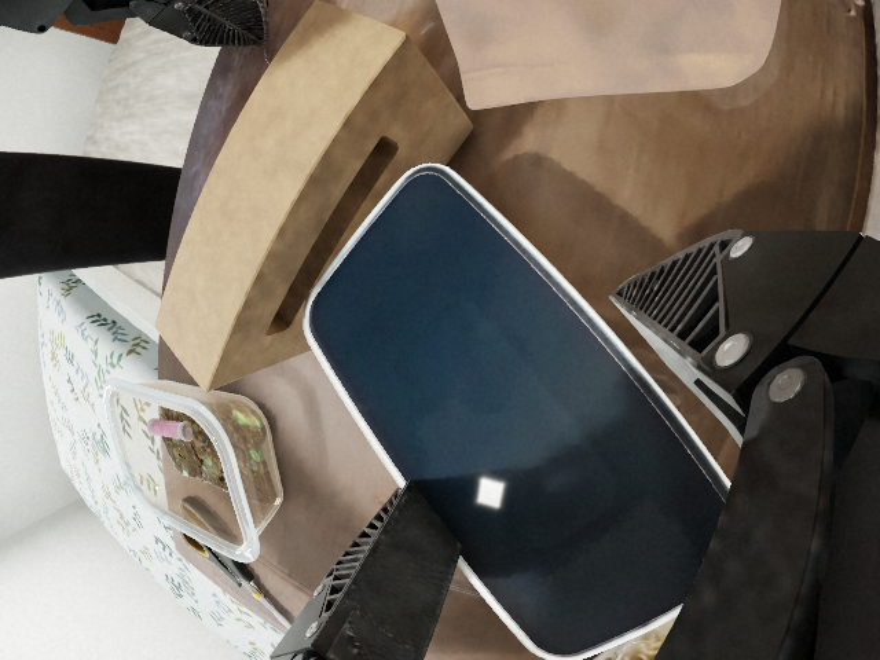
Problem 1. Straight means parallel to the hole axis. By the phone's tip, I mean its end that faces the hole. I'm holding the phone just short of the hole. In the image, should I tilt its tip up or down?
Down

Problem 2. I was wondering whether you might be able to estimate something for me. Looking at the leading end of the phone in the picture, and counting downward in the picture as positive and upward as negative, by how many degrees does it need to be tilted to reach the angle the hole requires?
+11°

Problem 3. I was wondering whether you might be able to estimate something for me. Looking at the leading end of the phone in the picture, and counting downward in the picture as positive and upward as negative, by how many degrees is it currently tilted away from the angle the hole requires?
-11°

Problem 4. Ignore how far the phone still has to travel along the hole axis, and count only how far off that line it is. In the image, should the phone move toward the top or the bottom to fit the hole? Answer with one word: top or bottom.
bottom

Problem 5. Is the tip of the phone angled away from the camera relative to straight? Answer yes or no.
yes

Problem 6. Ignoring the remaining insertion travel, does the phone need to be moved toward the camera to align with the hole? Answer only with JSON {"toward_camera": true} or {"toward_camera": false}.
{"toward_camera": true}

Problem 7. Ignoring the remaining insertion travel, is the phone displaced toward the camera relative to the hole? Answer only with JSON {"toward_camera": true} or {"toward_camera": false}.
{"toward_camera": false}
